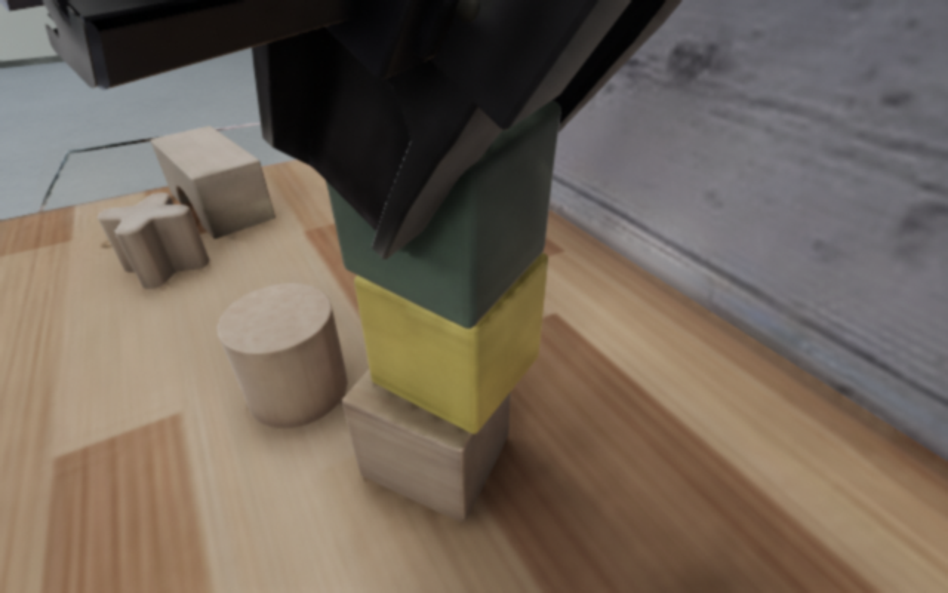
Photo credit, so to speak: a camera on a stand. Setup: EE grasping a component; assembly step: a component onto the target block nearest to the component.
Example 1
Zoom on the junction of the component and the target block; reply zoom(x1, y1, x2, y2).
zoom(240, 100, 670, 530)
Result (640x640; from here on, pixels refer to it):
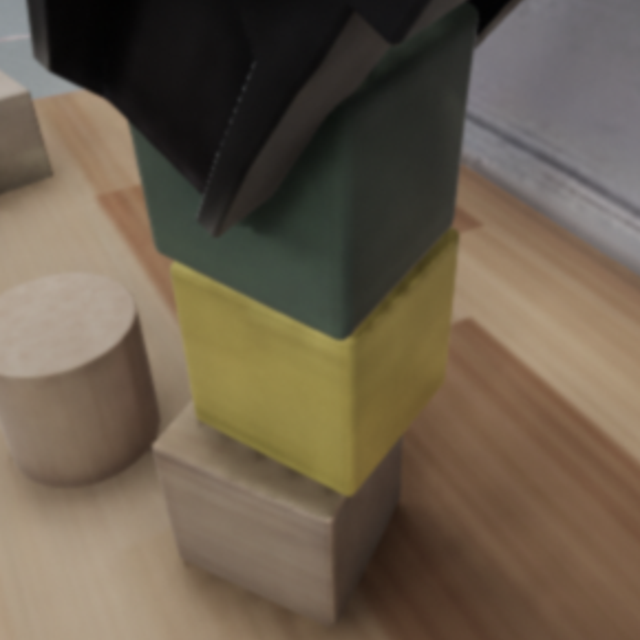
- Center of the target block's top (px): (318, 244)
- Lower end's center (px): (308, 236)
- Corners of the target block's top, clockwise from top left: (164, 263), (294, 174), (463, 227), (351, 342)
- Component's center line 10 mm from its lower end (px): (307, 167)
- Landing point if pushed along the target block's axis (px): (309, 261)
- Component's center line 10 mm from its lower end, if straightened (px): (305, 163)
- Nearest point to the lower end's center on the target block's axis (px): (317, 220)
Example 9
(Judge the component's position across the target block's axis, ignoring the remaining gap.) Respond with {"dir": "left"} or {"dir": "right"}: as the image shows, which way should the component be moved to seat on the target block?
{"dir": "right"}
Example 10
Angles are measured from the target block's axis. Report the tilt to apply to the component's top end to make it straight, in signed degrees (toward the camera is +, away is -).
-5°
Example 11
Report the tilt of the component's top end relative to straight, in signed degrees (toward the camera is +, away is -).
+5°
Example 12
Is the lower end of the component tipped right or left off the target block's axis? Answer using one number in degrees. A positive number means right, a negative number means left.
-1
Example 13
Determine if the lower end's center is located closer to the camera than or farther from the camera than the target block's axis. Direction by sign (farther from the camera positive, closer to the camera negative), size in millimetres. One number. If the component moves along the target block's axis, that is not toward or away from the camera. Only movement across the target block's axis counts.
-4
